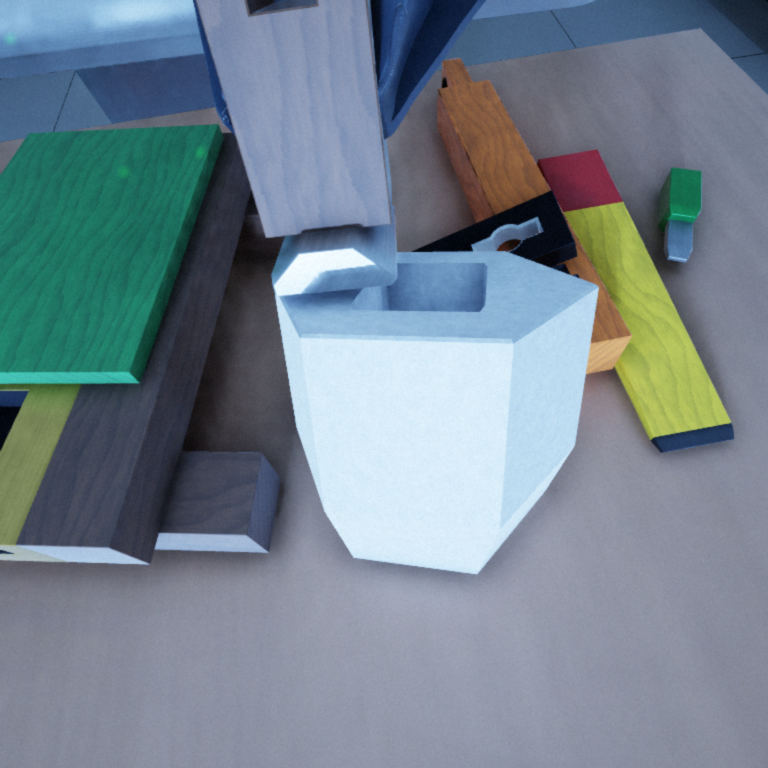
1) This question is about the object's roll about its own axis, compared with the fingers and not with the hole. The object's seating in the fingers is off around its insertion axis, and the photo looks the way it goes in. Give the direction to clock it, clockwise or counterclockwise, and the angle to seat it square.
clockwise, 12.9°

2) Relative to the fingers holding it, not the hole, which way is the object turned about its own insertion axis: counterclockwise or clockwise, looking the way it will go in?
Counterclockwise

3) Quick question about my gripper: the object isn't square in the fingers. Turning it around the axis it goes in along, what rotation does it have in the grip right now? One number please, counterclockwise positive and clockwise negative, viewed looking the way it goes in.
12.9°

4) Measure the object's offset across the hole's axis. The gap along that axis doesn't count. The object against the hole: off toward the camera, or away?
away

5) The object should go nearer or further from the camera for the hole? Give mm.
Nearer, 5.7 mm.

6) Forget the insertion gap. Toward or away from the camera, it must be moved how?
Toward the camera

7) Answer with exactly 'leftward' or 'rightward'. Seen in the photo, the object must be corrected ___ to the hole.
rightward

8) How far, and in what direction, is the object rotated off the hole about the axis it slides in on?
9.9 degrees counterclockwise

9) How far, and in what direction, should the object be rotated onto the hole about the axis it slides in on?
9.9 degrees clockwise

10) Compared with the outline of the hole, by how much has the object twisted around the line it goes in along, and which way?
Anticlockwise, 9.9°.

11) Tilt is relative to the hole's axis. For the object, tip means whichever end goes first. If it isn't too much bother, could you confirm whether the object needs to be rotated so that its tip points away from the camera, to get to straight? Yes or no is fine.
No

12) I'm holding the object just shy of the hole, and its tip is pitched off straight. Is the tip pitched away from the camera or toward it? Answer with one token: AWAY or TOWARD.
AWAY

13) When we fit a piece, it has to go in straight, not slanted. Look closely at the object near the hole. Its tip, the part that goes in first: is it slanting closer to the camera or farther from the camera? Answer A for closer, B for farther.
B

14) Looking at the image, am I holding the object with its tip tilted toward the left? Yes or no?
No

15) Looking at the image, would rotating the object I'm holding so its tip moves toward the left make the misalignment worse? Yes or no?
No

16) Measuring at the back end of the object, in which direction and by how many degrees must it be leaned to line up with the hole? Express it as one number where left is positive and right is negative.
-3.9°
